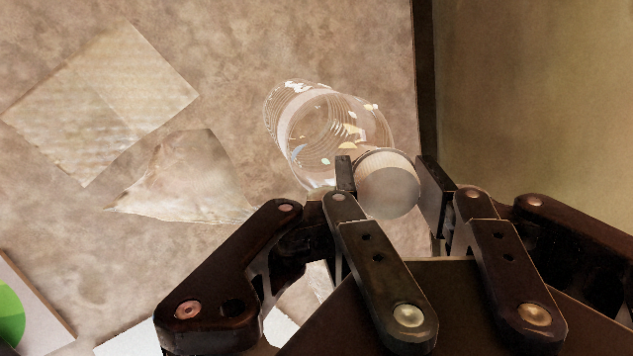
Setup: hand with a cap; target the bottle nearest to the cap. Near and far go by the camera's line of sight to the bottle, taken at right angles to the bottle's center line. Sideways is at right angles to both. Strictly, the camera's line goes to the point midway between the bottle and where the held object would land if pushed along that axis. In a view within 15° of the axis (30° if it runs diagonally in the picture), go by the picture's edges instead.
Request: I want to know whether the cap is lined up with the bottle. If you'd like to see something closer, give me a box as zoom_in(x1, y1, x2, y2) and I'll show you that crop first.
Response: zoom_in(320, 120, 440, 240)
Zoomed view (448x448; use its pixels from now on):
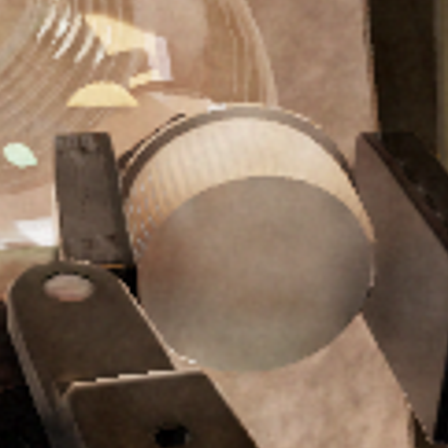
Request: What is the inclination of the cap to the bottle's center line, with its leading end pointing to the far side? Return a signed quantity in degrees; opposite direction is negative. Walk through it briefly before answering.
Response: Leading end at [232, 214]
10 mm back along its center line: [246, 253]
If it were straight, that would be at [267, 241]
The difference has a component of 6.4 px to the near side
At about 7.17 px/mm, that's 6.4 / 7.17 = 0.9 mm
Its back end leans asin(0.9 / 10) = 5° that way, so its leading end points to the far side
Answer: +5
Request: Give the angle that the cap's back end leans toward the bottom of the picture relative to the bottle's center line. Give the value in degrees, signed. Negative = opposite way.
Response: +16
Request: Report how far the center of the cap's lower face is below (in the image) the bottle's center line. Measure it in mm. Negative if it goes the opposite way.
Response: -2.1
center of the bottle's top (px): [191, 201]
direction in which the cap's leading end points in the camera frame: [0.00, -0.48, 0.88]
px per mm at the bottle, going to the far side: 6.7
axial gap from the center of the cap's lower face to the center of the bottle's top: 7.0 mm
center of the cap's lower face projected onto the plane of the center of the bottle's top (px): [210, 196]
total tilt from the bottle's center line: 17 degrees
